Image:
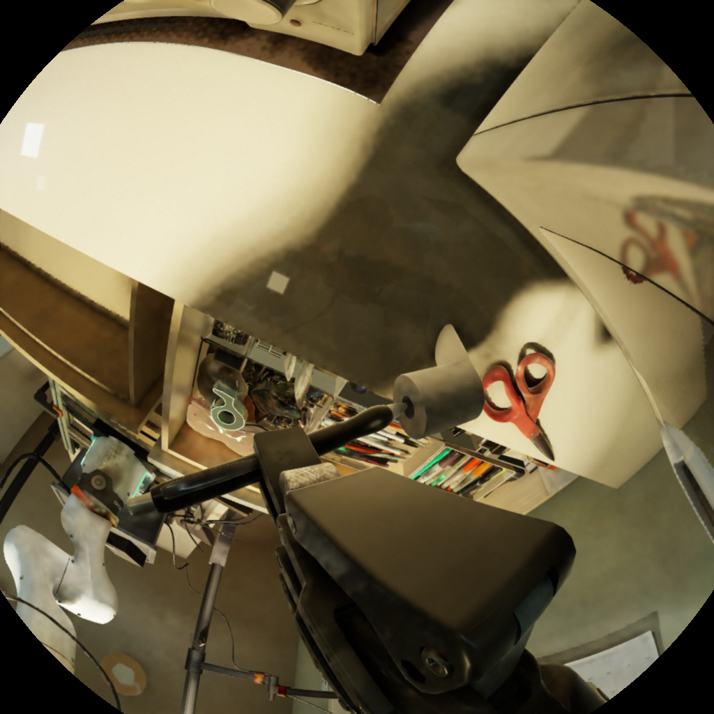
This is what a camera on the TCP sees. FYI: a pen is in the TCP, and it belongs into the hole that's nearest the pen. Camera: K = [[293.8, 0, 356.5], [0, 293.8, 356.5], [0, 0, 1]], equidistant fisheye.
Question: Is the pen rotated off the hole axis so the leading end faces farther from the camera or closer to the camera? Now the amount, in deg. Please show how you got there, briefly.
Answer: If it were straight, the pen would be seen about 64° from end-on
It's seen about 45° from end-on
Its tail end leans 64 - 45 = 19° closer to the camera, so its leading end points farther from the camera
Answer: Farther, 19°
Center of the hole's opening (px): (408, 407)
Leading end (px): (406, 405)
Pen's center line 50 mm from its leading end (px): (335, 436)
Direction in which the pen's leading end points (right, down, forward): [0.76, -0.18, 0.63]
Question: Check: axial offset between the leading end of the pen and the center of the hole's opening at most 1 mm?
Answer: Yes
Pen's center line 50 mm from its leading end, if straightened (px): (320, 426)
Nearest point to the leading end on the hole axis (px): (407, 407)
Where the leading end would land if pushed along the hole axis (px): (407, 405)
